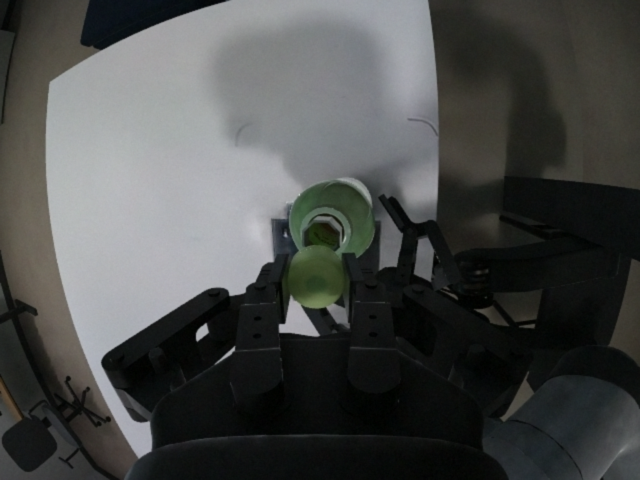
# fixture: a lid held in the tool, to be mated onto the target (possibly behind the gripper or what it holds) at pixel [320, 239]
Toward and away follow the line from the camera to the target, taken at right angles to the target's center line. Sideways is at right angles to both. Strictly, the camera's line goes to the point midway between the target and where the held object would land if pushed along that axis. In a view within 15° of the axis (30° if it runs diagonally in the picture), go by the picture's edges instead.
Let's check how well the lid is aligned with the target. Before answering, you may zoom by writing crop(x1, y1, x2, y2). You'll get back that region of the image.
crop(210, 210, 360, 360)
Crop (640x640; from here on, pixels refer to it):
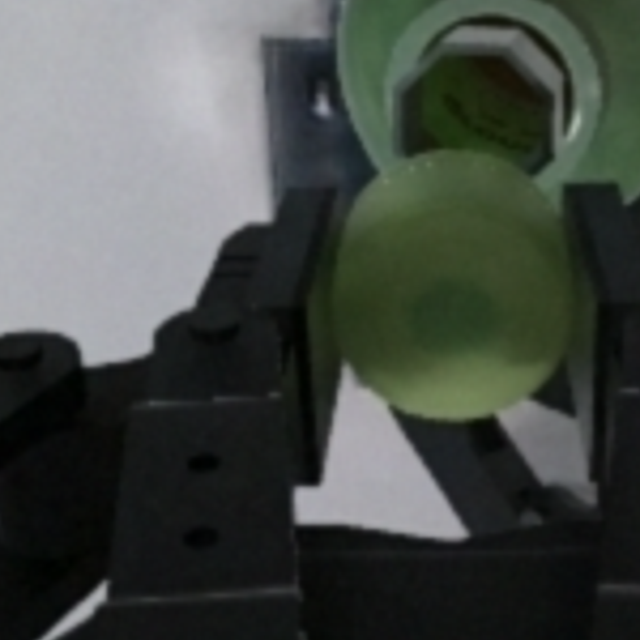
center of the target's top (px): x=472, y=124
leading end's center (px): x=453, y=257
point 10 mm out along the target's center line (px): x=460, y=141
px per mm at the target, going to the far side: 7.1
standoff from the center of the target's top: 14.1 mm
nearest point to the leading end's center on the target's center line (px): x=454, y=149
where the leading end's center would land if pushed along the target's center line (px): x=471, y=224
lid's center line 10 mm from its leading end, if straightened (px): x=439, y=284

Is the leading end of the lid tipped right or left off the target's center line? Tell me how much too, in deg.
10.1 degrees left

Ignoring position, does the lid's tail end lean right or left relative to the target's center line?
right

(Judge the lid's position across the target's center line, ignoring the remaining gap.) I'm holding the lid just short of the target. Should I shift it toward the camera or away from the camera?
I should shift it toward the camera.
